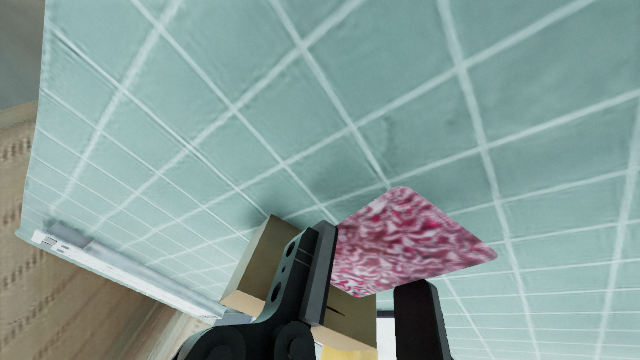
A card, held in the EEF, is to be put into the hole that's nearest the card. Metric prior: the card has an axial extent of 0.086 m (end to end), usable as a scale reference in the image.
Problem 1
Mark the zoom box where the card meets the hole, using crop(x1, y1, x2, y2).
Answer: crop(160, 30, 490, 360)
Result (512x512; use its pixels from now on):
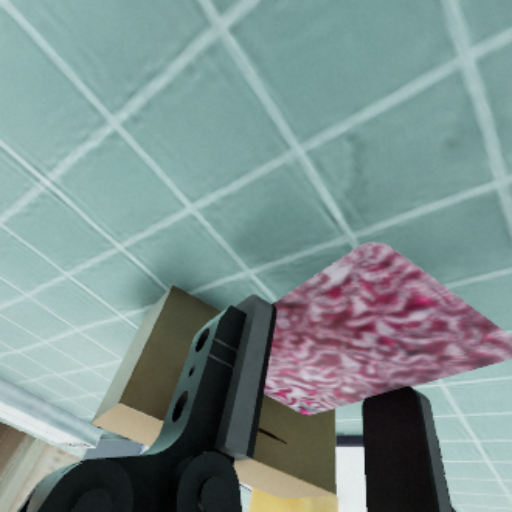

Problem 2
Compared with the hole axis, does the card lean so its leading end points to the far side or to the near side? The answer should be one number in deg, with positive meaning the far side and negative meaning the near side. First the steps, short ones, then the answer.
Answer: Leading end at (251, 387)
50 mm back along its center line: (344, 348)
If it were straight, that would be at (343, 347)
The difference has a component of 0.5 px to the far side
At about 1.99 px/mm, that's 0.5 / 1.99 = 0.3 mm
Its rear end leans asin(0.3 / 50) = 0° that way
Answer: 0

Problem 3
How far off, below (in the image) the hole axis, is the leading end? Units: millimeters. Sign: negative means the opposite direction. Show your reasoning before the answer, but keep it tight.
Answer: Leading end at (251, 387), hole at (235, 418)
Gap along the axis ≈ 21.6 mm
Pushed straight in, it lands at (224, 400)
Its miss has a component of 21.2 px toward the top of the picture
Scale that way ≈ 2.53 px/mm
Offset = 21.2 / 2.53 = 8.4 mm
Answer: -8.4

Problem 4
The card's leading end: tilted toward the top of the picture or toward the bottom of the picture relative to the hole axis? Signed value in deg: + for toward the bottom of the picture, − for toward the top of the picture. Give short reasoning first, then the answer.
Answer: Leading end at (251, 387)
50 mm back along its center line: (344, 348)
If it were straight, that would be at (343, 347)
The difference has a component of 1.7 px toward the bottom of the picture
At about 3.59 px/mm, that's 1.7 / 3.59 = 0.5 mm
Its rear end leans asin(0.5 / 50) = 1° that way, so its leading end points toward the top of the picture
Answer: -1

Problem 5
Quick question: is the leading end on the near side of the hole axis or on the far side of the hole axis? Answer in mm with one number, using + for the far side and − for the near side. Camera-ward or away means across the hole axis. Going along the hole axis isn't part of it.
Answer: -2.8

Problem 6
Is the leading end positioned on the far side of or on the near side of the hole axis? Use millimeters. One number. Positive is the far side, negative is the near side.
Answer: -2.8
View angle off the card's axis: 37°
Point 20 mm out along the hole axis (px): (261, 408)
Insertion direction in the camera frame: [-0.55, 0.55, 0.63]
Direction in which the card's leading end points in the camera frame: [-0.56, 0.54, 0.63]
